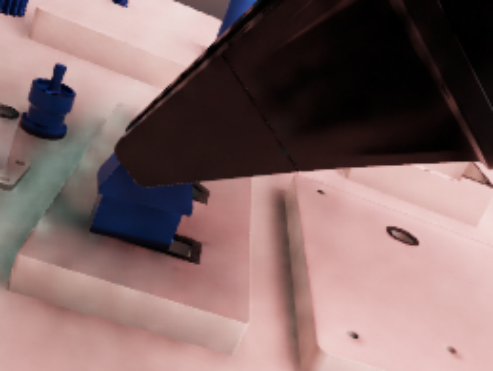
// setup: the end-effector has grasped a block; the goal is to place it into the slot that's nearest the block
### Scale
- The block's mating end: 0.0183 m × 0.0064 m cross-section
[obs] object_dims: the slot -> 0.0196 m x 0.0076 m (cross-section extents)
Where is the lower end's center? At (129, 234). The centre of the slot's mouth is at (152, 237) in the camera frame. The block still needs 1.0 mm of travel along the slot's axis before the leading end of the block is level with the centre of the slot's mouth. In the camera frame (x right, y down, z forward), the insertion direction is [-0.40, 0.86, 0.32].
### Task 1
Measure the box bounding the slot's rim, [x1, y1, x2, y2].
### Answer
[108, 217, 192, 257]
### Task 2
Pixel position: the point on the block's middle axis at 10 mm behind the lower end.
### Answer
(143, 197)
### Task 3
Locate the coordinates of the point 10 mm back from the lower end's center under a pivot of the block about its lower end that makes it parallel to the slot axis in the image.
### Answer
(142, 197)
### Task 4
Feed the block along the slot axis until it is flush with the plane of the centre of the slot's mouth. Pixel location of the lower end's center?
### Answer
(127, 238)
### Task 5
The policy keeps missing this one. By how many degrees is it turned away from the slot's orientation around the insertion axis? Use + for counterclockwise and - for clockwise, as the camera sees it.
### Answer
13°
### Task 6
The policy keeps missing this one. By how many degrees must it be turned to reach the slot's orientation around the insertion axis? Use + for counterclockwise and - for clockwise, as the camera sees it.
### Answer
-13°
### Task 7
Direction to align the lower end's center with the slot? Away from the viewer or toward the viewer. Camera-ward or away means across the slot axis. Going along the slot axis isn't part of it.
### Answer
Away
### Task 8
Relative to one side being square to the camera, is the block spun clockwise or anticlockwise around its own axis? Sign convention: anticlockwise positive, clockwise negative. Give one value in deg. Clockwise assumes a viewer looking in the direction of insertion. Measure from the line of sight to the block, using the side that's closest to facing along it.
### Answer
13
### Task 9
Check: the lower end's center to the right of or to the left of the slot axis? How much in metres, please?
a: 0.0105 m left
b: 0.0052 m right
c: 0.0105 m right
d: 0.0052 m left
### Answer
d
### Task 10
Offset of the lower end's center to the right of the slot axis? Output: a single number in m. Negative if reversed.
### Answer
-0.0052
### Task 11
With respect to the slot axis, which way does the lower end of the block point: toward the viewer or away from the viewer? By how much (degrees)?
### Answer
0°
